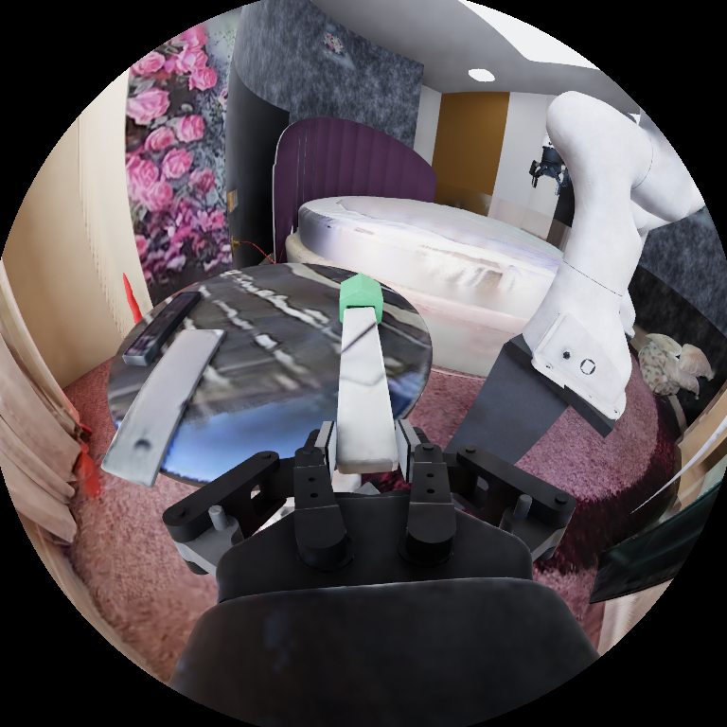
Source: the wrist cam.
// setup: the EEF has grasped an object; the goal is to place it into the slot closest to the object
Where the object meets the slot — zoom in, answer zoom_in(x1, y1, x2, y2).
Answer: zoom_in(290, 290, 410, 410)
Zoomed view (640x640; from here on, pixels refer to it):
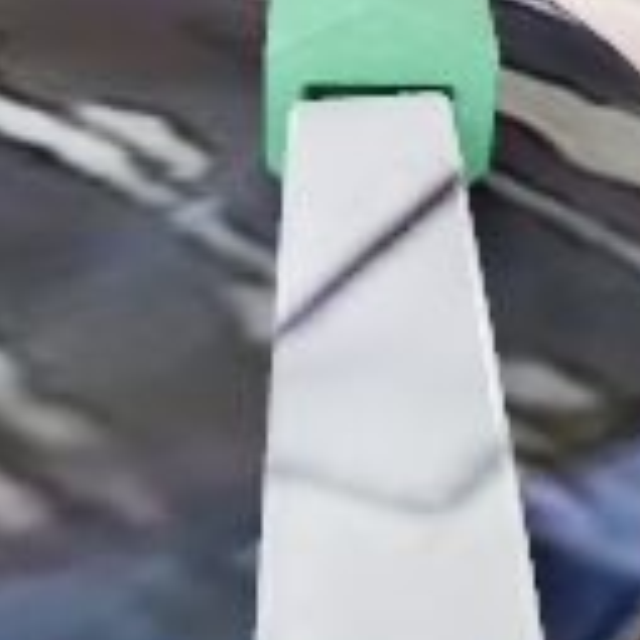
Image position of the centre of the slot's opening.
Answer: (380, 112)
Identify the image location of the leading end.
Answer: (370, 121)
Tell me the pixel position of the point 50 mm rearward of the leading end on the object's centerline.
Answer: (376, 224)
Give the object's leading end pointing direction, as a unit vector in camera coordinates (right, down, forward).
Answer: [-0.04, -0.58, 0.82]
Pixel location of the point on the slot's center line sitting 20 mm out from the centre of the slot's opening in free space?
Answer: (383, 158)
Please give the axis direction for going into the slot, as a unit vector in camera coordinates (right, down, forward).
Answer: [-0.04, -0.66, 0.75]
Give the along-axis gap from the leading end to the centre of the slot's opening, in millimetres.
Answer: 3.6 mm
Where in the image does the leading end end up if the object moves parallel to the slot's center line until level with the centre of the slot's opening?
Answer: (370, 113)
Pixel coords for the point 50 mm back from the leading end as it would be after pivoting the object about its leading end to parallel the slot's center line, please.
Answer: (376, 247)
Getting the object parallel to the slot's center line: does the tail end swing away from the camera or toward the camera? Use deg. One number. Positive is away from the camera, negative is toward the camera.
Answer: 6.1
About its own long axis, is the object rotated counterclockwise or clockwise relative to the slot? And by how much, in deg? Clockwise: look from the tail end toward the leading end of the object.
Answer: Counterclockwise, 5.6°
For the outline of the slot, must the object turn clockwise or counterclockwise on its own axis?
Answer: Clockwise
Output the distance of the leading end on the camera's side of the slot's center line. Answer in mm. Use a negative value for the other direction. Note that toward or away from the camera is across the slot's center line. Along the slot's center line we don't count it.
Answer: 0.1
